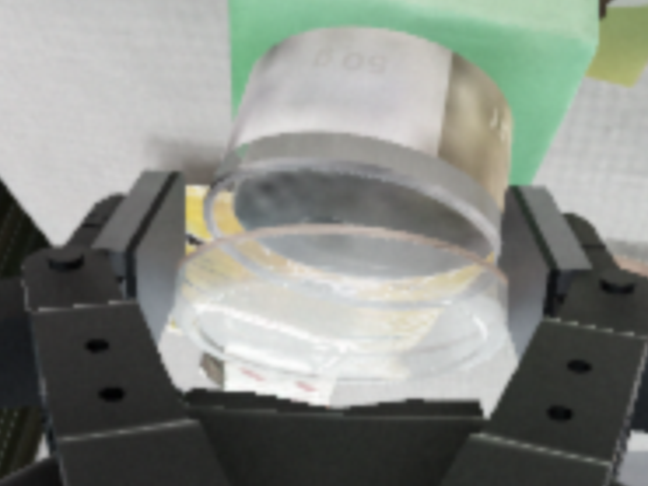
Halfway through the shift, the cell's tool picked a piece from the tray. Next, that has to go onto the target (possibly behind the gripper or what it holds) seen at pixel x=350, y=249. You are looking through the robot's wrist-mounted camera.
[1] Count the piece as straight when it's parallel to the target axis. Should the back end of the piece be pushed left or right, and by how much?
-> Left, 7.8°
